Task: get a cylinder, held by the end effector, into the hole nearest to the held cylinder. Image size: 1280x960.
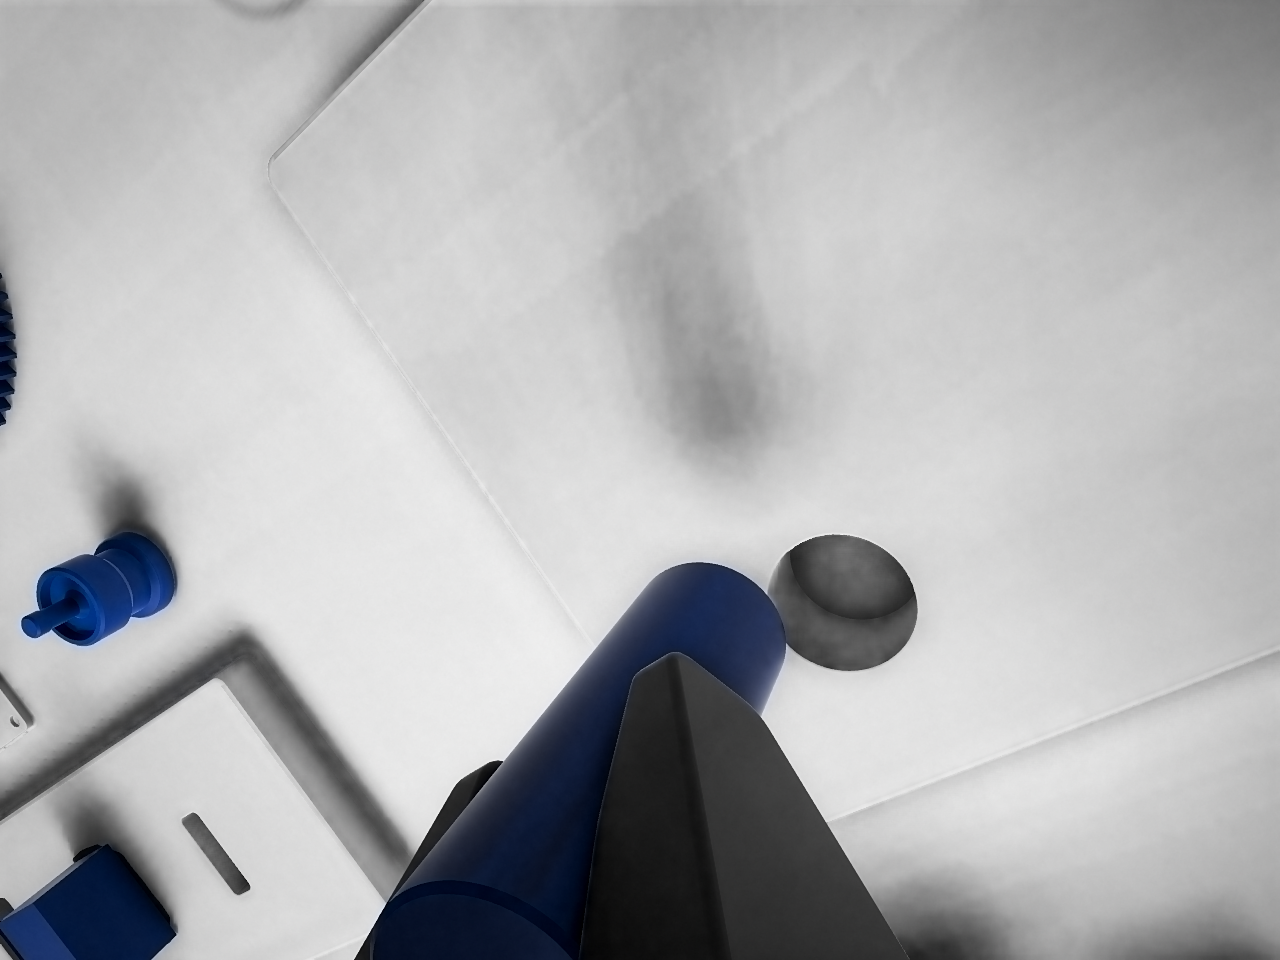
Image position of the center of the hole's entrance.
[840, 604]
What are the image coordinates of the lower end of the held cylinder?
[709, 633]
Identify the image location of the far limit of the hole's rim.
[812, 662]
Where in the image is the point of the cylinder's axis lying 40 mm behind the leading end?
[551, 894]
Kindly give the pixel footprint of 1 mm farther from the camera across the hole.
7.9
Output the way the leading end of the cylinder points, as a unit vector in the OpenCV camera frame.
[0.33, -0.30, 0.90]
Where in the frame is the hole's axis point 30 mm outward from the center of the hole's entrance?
[791, 748]
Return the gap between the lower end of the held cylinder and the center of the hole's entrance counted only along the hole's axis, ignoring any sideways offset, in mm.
16 mm
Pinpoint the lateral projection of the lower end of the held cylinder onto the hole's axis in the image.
[817, 670]
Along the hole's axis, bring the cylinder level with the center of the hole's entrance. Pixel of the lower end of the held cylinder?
[744, 573]
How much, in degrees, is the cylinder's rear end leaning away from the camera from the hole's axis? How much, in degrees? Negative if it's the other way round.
0
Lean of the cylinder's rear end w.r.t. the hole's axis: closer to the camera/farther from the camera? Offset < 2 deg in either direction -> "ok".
ok
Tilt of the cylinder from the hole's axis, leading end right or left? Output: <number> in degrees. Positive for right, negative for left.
0
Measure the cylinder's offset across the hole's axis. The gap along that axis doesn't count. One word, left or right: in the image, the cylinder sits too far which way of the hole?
left
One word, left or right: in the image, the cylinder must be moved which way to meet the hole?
right
